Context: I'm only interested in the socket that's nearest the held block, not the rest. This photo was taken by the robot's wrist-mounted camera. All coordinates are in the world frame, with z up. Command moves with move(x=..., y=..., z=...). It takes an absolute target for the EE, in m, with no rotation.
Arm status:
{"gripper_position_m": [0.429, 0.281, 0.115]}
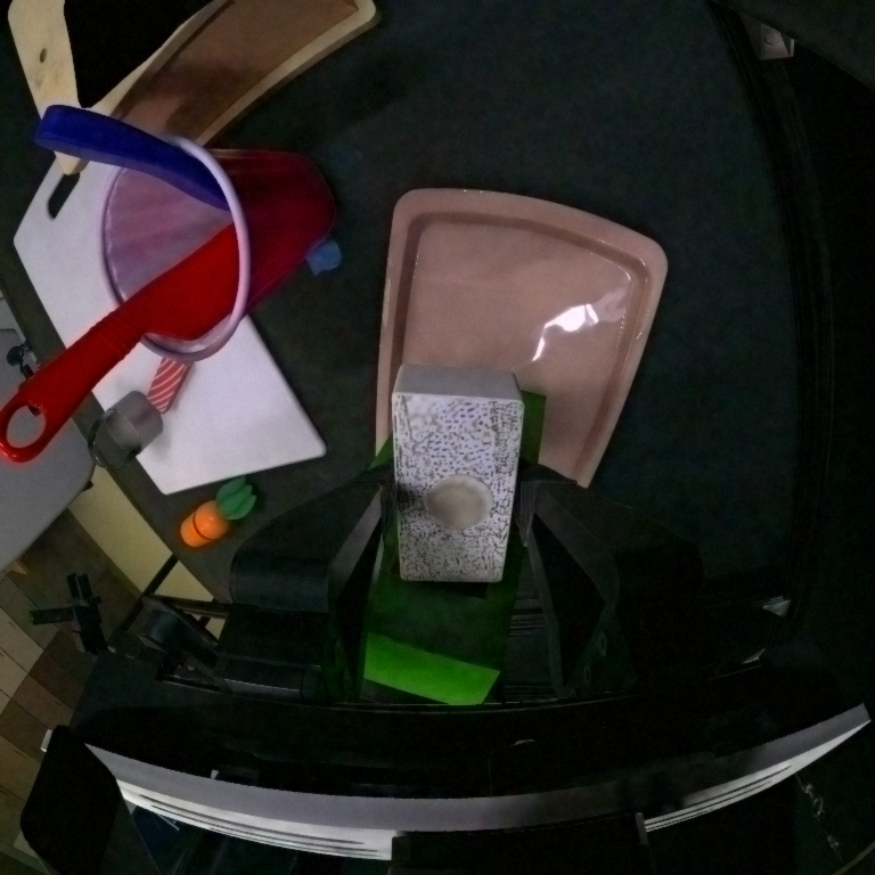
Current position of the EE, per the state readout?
[0.429, 0.281, 0.115]
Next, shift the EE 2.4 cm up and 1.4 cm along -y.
move(x=0.429, y=0.267, z=0.139)
